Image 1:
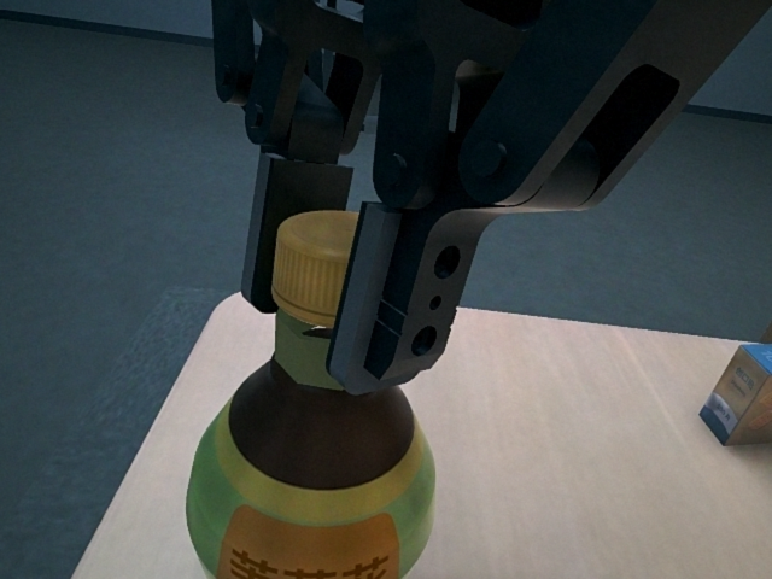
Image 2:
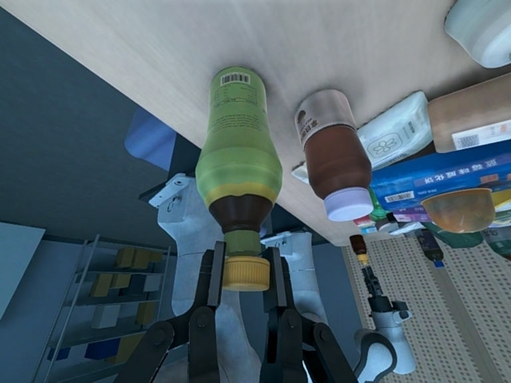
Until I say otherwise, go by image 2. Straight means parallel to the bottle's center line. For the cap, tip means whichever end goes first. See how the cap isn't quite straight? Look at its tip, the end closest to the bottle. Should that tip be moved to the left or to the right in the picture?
Left
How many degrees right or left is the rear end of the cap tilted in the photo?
4.7° left.
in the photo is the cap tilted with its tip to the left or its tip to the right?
right
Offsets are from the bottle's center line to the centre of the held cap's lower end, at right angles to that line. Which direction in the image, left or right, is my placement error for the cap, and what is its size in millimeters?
Right, 2.5 mm
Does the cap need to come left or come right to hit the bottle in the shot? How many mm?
Left, 2.5 mm
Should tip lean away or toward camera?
toward
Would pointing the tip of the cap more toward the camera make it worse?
No
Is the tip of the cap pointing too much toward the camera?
No
